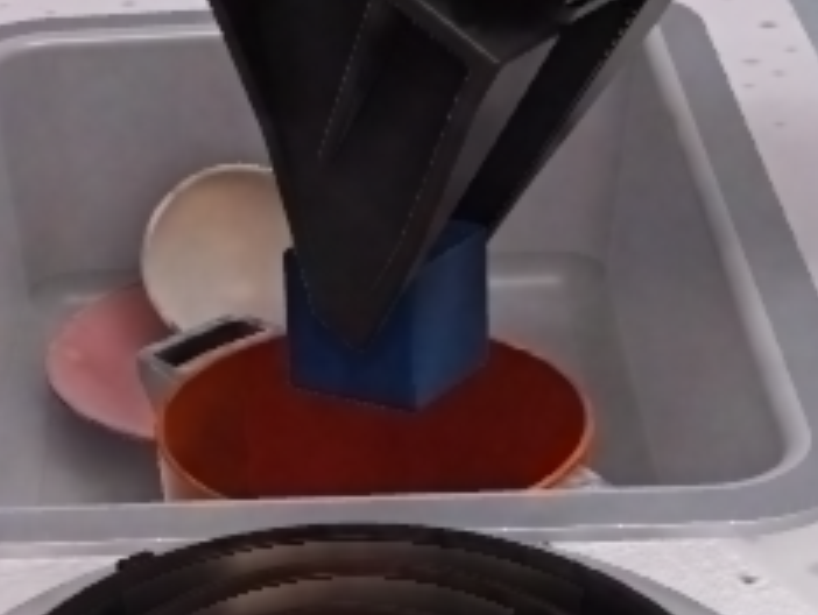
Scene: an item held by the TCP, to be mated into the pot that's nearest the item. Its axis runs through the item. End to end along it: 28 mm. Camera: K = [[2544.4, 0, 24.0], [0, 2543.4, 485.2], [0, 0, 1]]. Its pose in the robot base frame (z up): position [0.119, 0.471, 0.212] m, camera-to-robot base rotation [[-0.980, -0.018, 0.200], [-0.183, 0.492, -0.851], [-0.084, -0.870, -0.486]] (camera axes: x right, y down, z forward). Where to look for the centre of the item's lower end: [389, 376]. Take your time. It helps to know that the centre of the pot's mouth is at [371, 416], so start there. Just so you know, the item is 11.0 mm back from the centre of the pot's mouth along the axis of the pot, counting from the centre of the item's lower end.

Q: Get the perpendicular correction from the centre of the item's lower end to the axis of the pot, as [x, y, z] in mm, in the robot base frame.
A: [3.8, -4.6, 0.0]
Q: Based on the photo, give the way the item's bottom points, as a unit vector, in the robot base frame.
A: [-0.02, 0.06, -1.00]
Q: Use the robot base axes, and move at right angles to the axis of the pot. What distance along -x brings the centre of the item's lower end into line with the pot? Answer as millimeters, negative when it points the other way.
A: -3.8
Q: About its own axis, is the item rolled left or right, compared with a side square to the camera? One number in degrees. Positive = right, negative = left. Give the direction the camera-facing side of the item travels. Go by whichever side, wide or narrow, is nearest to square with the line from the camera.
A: -32
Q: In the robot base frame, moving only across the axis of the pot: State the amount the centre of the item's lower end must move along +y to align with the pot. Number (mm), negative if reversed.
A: -4.6
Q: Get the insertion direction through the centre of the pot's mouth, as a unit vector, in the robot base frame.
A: [0.00, 0.00, -1.00]
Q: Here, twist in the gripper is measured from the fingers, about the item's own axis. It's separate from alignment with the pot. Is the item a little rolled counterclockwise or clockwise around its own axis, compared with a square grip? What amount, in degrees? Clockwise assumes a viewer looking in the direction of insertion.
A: 0 degrees
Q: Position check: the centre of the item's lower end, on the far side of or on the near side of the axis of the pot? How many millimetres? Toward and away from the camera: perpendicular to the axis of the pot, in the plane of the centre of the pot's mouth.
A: 4.8 mm to the near side
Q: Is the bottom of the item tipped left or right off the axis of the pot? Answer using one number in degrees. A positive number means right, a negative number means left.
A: 1
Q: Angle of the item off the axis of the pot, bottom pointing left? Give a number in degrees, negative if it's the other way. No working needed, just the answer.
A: -1
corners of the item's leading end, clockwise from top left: [285, 390], [364, 338], [492, 363], [416, 417]
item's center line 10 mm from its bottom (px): [387, 328]
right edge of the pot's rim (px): [585, 411]
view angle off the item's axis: 67 degrees
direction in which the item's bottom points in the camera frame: [0.09, 0.90, 0.43]
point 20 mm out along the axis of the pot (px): [369, 323]
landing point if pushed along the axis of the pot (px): [390, 427]
